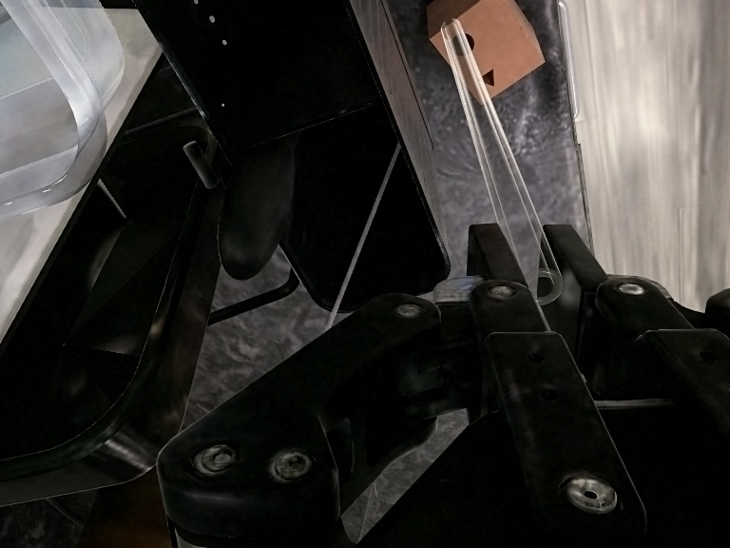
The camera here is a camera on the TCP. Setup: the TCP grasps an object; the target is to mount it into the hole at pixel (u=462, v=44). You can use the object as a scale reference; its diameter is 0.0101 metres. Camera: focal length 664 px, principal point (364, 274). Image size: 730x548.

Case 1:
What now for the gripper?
Swing the object's tail end 3° left and 7° away from the camera, pivoting on its leading end. Move the object 4.1 mm right and 9.1 mm away from the camera. Then guide it straight in.
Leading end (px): (451, 29)
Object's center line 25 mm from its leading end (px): (456, 44)
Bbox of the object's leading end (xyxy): [440, 18, 462, 40]
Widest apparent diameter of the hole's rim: 24 px
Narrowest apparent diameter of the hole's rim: 22 px
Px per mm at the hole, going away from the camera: 2.0
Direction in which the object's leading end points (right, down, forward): [0.01, -0.58, 0.82]
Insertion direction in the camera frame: [0.04, -0.68, 0.73]
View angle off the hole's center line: 24°
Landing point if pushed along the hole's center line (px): (451, 28)
